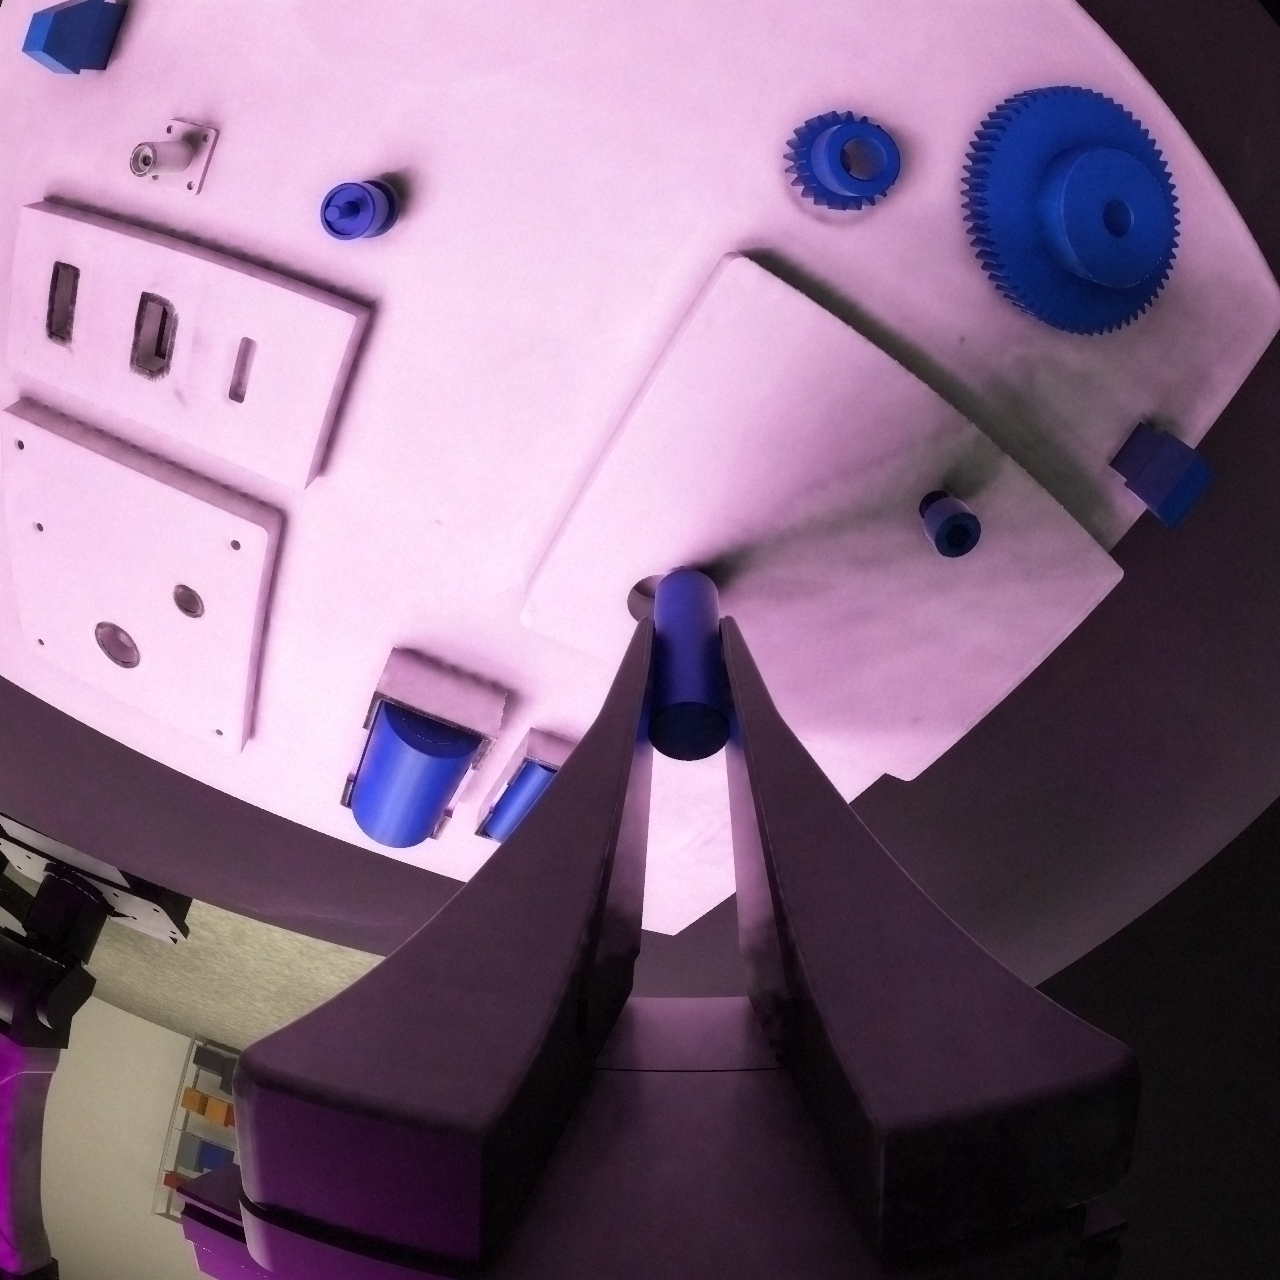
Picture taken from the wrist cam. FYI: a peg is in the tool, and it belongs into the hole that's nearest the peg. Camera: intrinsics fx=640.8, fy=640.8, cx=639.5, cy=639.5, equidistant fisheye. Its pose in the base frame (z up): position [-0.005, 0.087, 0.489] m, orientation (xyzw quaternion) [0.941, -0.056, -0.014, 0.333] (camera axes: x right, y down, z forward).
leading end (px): [686, 595]
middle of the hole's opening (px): [660, 602]
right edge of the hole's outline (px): [694, 599]
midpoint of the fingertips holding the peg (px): [683, 624]
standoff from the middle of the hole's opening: 2.7 mm
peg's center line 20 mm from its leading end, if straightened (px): [692, 646]
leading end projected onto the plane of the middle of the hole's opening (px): [685, 589]

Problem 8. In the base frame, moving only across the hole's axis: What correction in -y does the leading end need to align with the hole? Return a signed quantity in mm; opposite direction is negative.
3.3

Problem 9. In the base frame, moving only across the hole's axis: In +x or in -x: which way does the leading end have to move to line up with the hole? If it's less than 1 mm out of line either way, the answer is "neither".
-x

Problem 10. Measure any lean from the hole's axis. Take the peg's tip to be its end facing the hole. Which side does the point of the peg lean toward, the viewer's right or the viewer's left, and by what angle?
The viewer's right, 3°

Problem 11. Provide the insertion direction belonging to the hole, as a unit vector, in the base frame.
[0.00, 0.00, -1.00]

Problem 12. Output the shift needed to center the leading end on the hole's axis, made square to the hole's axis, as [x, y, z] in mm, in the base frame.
[-6.7, -3.3, 0.0]

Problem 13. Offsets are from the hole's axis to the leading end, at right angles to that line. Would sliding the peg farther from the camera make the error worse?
No

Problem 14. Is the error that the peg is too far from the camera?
No

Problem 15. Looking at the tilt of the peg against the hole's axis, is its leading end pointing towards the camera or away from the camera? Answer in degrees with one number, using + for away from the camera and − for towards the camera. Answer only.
3

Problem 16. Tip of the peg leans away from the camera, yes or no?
Yes
